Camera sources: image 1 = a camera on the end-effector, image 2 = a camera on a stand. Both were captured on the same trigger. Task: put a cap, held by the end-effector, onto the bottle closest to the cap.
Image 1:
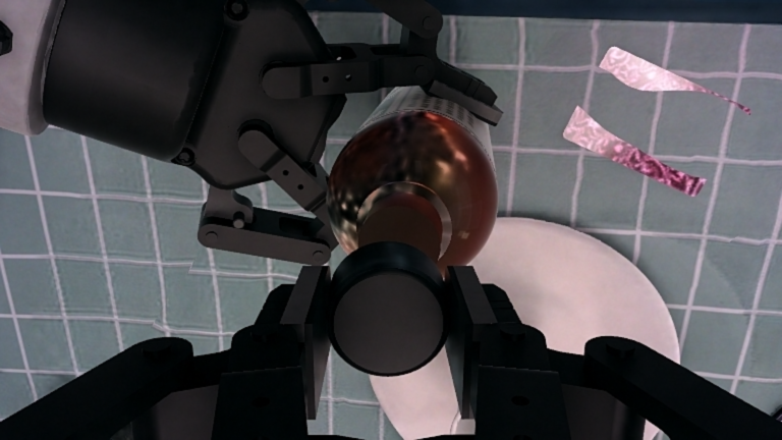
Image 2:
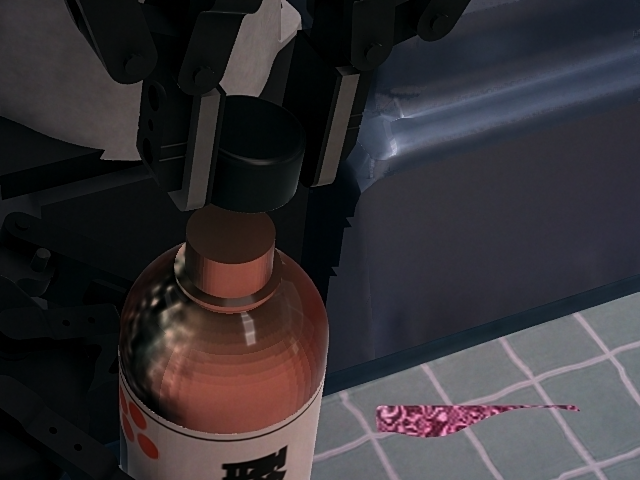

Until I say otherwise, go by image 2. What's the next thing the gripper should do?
Swing the cap's rear end 6 deg left and 5 deg towards the camera, pivoting on its leading end. Shift the cap 2 mm left and 4 mm away from the camera. Then guide it straight on.
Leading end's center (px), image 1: (387, 295)
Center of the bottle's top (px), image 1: (398, 245)
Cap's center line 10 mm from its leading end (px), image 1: (387, 312)
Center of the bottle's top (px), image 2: (230, 231)
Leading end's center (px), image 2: (240, 176)
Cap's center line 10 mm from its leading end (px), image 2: (246, 146)
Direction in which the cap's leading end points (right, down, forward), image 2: [-0.20, 0.74, 0.64]
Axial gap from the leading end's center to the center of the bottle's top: 25 mm
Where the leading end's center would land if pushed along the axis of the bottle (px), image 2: (235, 241)
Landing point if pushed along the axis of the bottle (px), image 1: (397, 257)
